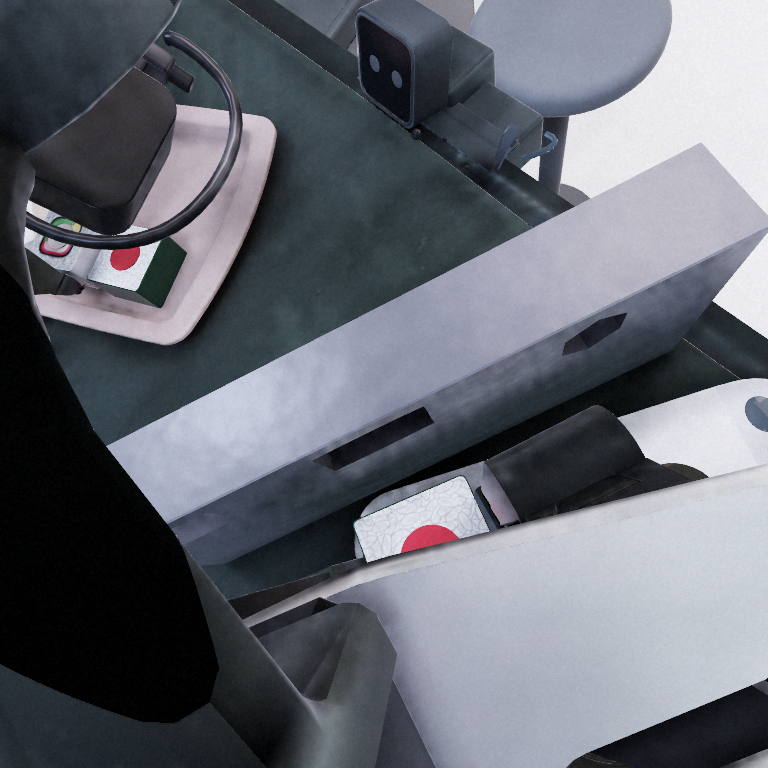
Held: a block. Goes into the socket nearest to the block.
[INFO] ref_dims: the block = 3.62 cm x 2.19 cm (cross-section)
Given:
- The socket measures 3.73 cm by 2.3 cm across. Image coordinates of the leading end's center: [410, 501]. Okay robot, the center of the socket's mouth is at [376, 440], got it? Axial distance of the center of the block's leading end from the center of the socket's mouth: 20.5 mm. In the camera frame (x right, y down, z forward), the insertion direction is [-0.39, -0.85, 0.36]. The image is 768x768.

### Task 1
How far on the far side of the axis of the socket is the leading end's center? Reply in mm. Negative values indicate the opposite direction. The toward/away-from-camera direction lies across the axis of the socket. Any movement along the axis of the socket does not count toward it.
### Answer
6.4
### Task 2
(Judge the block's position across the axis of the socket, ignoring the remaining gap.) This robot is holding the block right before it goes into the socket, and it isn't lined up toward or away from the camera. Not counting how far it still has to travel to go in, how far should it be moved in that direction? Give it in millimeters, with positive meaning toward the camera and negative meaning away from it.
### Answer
+6.4 mm
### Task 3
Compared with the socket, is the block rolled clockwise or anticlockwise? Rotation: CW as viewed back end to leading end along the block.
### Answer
clockwise
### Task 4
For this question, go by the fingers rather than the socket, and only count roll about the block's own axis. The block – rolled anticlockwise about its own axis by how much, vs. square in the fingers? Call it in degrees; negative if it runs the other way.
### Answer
-9
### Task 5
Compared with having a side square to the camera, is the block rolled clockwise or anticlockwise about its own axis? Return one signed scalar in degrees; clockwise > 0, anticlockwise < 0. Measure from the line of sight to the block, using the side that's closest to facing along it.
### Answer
-1
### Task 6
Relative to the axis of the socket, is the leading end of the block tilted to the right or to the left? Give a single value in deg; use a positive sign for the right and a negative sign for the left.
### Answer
1
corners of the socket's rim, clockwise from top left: [310, 460], [423, 405], [434, 423], [335, 471]
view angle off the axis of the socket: 74 deg
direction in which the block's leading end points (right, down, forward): [-0.37, -0.86, 0.36]
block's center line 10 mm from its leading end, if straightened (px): [423, 531]
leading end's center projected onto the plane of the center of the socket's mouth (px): [384, 443]
